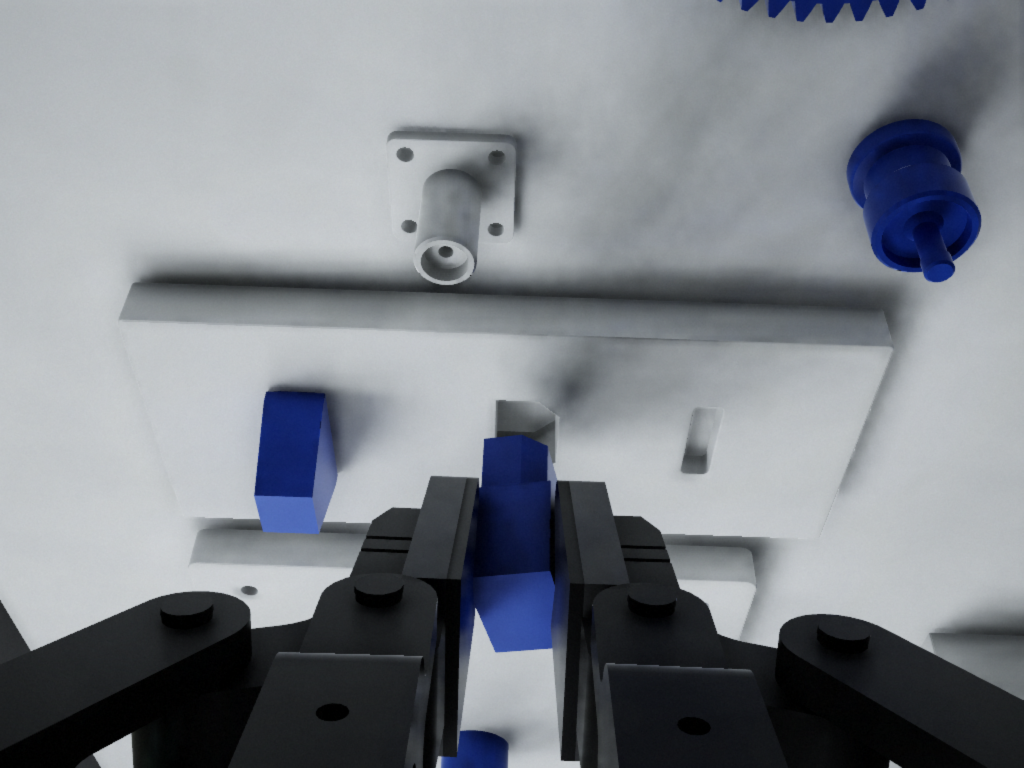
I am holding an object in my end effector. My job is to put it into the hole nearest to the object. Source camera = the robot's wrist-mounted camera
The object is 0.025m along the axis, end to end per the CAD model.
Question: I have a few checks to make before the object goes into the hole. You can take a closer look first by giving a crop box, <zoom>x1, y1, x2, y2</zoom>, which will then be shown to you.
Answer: <zoom>310, 340, 650, 680</zoom>
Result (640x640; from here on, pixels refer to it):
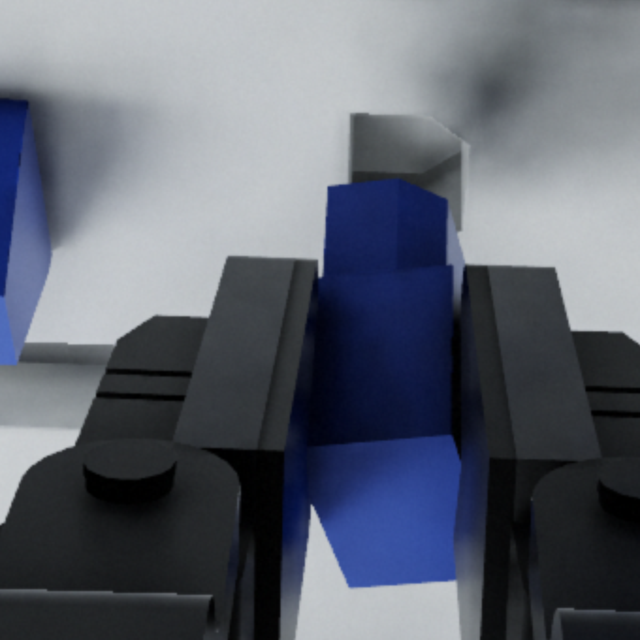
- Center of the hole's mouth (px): (407, 187)
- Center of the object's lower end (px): (404, 246)
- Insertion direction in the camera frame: [0.03, -0.74, 0.68]
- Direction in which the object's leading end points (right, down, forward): [0.03, -0.74, 0.67]
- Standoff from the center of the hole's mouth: 10 mm
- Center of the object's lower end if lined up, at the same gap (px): (405, 275)
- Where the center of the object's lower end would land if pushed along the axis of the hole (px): (406, 157)
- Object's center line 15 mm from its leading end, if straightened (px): (400, 397)

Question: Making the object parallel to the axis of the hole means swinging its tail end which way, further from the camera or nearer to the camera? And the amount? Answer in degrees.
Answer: Nearer, 1°

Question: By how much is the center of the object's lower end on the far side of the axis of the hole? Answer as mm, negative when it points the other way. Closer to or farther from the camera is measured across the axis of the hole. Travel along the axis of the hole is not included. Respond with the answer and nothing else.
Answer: -4

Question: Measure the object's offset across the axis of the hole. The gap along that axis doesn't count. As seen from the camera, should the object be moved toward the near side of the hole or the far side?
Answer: far

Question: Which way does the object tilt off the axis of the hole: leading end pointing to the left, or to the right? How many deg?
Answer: 0°
